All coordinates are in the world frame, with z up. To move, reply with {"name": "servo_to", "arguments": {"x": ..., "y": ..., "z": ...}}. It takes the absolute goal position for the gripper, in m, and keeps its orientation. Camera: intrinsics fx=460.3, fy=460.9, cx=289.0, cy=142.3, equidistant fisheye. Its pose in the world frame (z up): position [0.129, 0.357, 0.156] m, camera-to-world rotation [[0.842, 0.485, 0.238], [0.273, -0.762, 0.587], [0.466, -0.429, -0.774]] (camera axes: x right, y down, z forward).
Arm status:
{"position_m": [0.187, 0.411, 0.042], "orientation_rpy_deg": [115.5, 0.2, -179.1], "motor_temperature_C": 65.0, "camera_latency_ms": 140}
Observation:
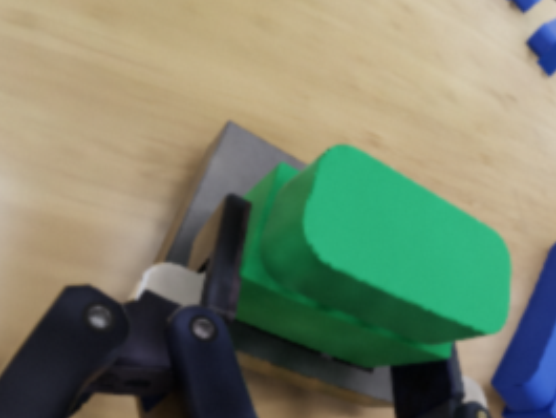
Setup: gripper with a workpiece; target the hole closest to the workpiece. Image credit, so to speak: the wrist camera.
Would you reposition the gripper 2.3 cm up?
{"name": "servo_to", "arguments": {"x": 0.187, "y": 0.411, "z": 0.065}}

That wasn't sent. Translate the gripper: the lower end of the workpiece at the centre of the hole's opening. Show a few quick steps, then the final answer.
Now at [0.187, 0.411, 0.042]
Move by [0.004, 0.001, -0.003]
x: 0.187 + 0.004 = 0.191
y: 0.411 + 0.001 = 0.412
z: 0.042 - 0.003 = 0.039
So: {"name": "servo_to", "arguments": {"x": 0.191, "y": 0.412, "z": 0.039}}
